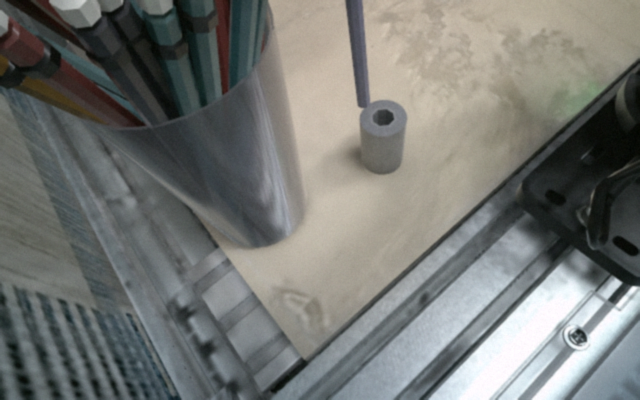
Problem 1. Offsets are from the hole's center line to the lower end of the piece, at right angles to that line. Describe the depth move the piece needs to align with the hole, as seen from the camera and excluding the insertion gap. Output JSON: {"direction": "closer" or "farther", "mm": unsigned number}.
{"direction": "farther", "mm": 4}

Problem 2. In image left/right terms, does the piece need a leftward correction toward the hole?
No

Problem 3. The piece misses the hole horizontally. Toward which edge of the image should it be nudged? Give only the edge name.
right

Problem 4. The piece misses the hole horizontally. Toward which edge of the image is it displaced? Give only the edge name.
left

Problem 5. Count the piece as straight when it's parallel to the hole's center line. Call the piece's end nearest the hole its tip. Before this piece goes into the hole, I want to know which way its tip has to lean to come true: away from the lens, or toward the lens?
Away from the lens

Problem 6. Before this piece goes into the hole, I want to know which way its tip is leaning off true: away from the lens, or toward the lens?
Toward the lens

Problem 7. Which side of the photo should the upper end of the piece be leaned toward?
The right.
